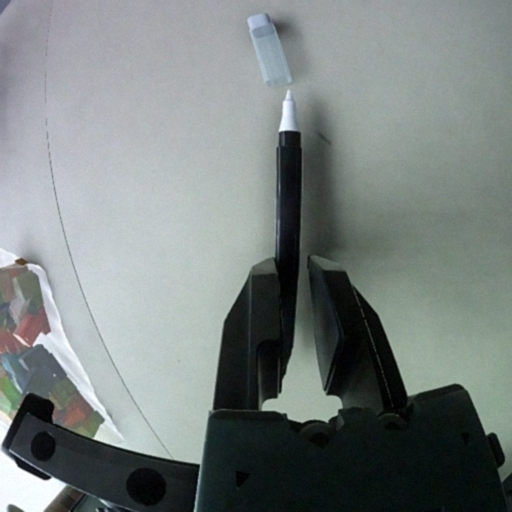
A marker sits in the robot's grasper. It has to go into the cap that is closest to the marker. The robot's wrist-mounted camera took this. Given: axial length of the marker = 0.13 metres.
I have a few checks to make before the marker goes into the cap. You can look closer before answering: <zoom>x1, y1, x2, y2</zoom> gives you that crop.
<zoom>230, 30, 340, 140</zoom>
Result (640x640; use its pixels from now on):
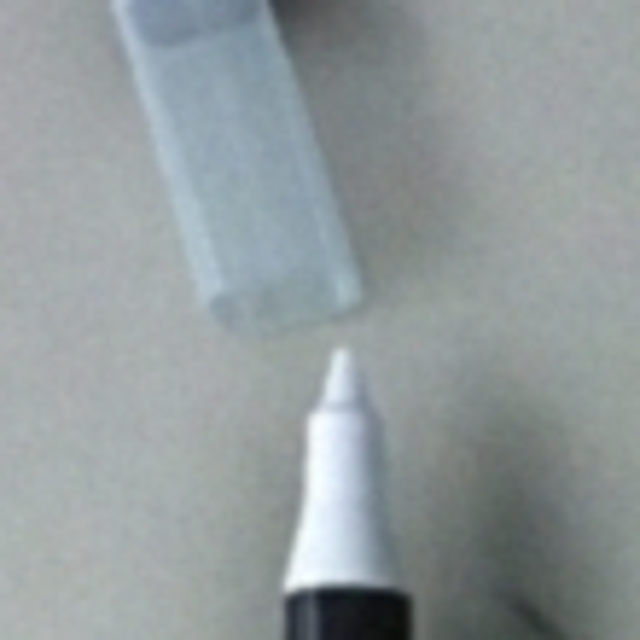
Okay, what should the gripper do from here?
Tilt the marker's back end 14° to the right, pivoting on its leading end. Move the marker 3 mm to the left and 4 mm further from the camera. Then push it straight in.
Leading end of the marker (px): (345, 345)
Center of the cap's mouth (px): (285, 302)
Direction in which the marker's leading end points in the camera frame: [0.00, -0.96, -0.29]
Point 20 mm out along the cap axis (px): (359, 567)
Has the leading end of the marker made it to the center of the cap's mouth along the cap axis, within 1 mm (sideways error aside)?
No
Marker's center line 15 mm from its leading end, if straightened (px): (403, 555)
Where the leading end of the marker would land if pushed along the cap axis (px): (323, 271)
